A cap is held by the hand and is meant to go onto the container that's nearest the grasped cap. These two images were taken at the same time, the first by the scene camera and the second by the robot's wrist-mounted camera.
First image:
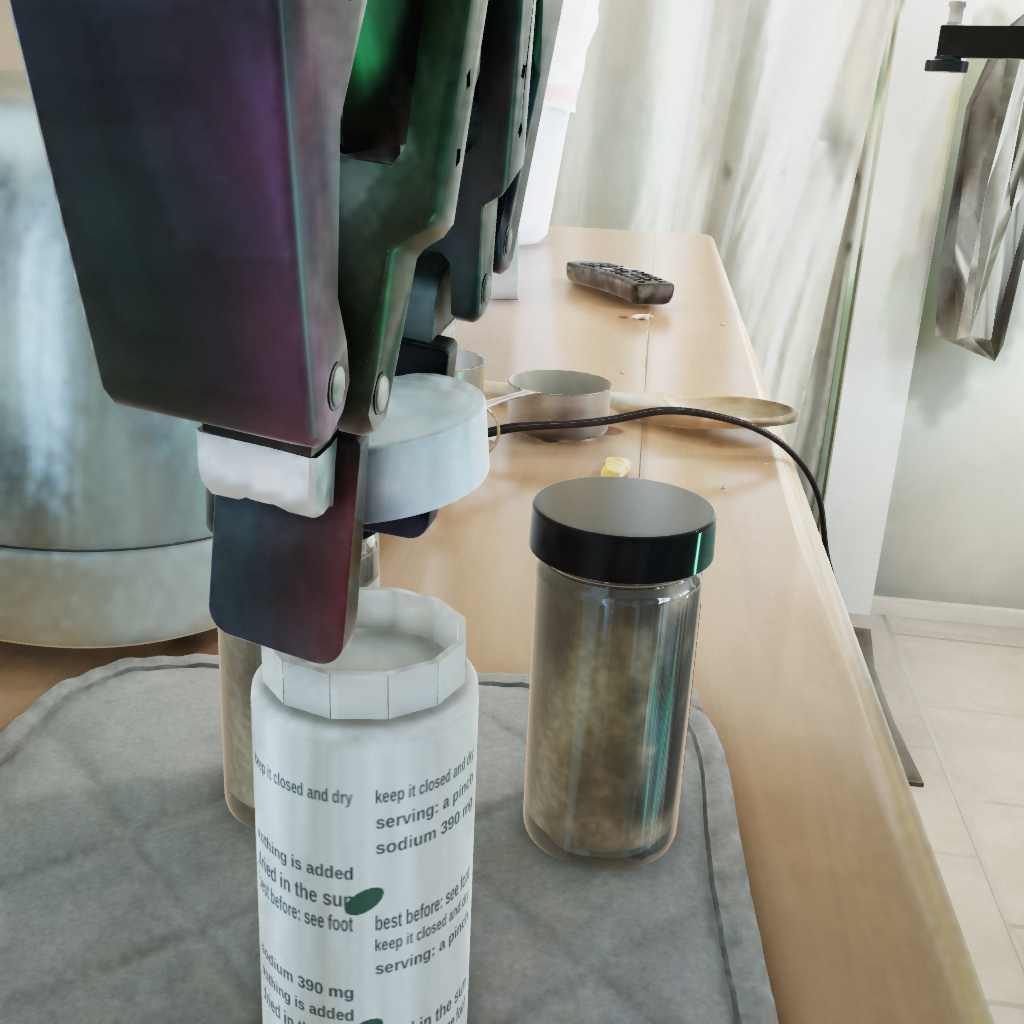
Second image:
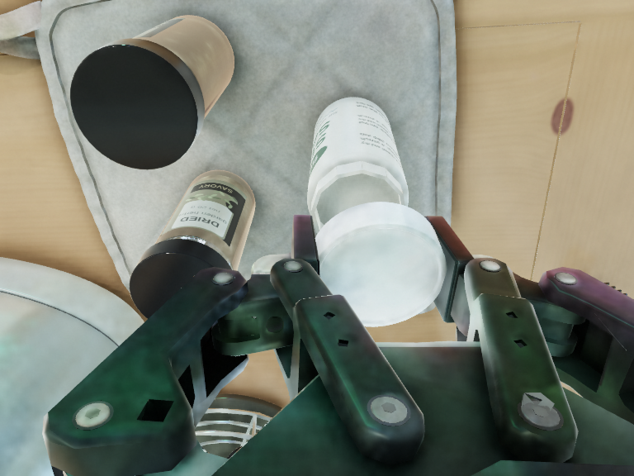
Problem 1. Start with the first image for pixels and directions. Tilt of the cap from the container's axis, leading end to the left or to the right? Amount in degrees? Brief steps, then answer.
Leading end at (362, 475)
10 mm back along its center line: (357, 417)
If it were straight, that would be at (362, 416)
The difference has a component of 5.7 px to the left
At about 6.28 px/mm, that's 5.7 / 6.28 = 0.9 mm
Its back end leans asin(0.9 / 10) = 5° that way, so its leading end points to the right
Answer: right, 5°

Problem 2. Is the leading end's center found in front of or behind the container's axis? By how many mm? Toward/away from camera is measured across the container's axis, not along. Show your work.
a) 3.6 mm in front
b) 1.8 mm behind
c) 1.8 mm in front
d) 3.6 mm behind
The first image: leading end at (362, 475), container at (366, 627)
The second image: leading end at (374, 255), container at (358, 213)
Let g be the gap along the axis, d the offset away from the first image's camera, and s the offset to the right in the first image
s ≈ -0.5 mm
In the first image it looks 24.8 mm out along the axis: 0.9 g + 0.44 d = 24.8
In the second image it looks 3.6 mm across the axis (right is positive): -0.99 d - 0.16 s = 3.6
Solving: g = 29.3 mm, d = -3.6 mm
Answer: a

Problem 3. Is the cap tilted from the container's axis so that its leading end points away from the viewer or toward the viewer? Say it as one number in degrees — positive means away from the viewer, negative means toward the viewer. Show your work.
If it were straight, the cap would be seen about 72° from end-on
It's seen about 69° from end-on
Its back end leans 72 - 69 = 3° toward the viewer, so its leading end points away from the viewer
Answer: +3

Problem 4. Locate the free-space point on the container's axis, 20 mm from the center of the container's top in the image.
(366, 520)

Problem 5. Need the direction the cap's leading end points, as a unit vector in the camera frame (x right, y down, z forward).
[0.04, 0.92, 0.39]

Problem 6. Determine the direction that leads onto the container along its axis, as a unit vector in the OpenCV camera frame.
[-0.04, 0.94, 0.34]

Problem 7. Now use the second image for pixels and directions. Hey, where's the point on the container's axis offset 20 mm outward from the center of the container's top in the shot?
(361, 242)

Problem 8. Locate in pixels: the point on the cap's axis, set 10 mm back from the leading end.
(378, 275)

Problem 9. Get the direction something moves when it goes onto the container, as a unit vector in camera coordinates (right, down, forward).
[0.02, -0.52, 0.85]

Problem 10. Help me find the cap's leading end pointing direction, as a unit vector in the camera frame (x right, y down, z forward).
[-0.05, -0.58, 0.81]

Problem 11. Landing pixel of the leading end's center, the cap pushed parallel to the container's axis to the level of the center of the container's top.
(368, 212)

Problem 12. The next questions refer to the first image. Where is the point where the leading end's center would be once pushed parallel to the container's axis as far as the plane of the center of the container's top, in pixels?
(363, 636)
